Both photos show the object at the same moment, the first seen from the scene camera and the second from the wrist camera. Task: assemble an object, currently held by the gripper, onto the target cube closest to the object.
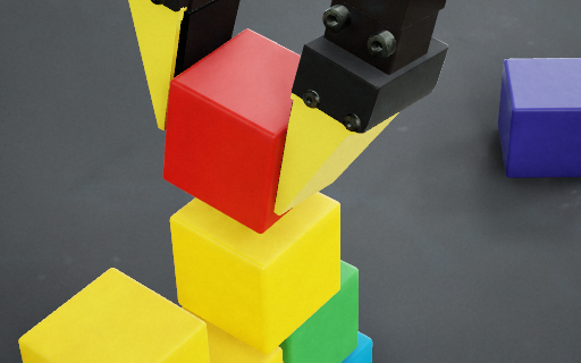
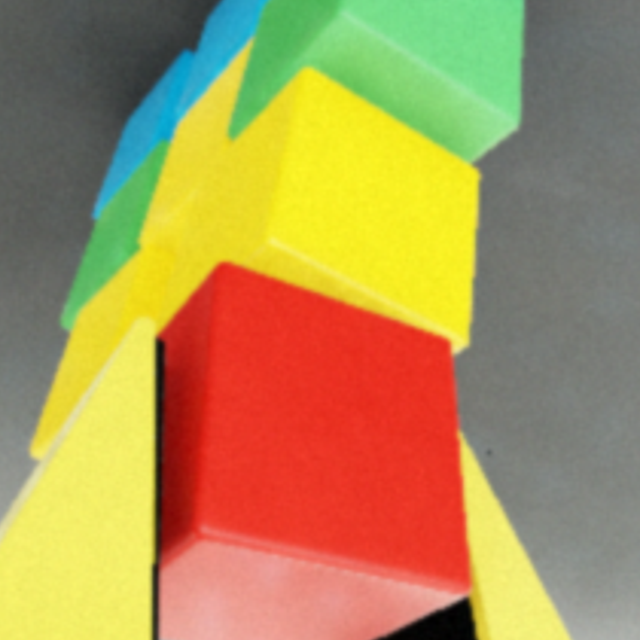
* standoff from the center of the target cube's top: 5 mm
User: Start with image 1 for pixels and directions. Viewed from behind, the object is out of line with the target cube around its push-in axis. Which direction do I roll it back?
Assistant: Clockwise
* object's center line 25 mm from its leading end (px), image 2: (270, 565)
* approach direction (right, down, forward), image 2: [0.14, -0.78, 0.61]
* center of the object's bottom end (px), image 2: (279, 358)
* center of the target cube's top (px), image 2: (304, 345)
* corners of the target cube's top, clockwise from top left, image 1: (166, 216), (248, 154), (343, 201), (263, 270)
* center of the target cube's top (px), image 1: (255, 209)
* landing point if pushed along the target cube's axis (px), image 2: (286, 320)
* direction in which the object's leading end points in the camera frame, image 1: [-0.11, 0.76, 0.64]
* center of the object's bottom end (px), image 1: (247, 177)
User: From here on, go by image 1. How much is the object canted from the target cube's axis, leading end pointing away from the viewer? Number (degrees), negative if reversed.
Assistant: 1
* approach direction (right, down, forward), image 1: [0.02, 0.76, 0.64]
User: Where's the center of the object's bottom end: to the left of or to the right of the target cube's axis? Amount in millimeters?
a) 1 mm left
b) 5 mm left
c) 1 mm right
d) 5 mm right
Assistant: a
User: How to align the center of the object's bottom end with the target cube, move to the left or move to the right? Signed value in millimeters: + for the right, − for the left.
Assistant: 1
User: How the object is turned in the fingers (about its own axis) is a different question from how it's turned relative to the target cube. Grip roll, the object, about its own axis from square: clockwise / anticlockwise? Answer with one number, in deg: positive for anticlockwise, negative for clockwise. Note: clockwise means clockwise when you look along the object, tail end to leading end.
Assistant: 2
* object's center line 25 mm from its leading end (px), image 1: (258, 95)
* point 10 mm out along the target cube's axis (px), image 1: (253, 177)
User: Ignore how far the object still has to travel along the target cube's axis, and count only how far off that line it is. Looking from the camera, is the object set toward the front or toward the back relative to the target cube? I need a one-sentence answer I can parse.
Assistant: It is set toward the back.
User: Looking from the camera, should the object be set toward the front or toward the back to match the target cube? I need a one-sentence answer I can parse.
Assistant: It should be set toward the front.
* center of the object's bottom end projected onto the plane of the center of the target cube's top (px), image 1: (248, 195)
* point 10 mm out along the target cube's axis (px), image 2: (291, 414)
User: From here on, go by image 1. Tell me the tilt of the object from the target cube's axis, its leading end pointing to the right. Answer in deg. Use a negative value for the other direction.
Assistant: -8
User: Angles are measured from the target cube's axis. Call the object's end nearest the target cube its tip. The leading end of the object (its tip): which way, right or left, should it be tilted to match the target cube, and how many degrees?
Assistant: Right, 8°
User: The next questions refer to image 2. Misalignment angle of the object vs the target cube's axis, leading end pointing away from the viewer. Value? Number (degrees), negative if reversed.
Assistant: 1
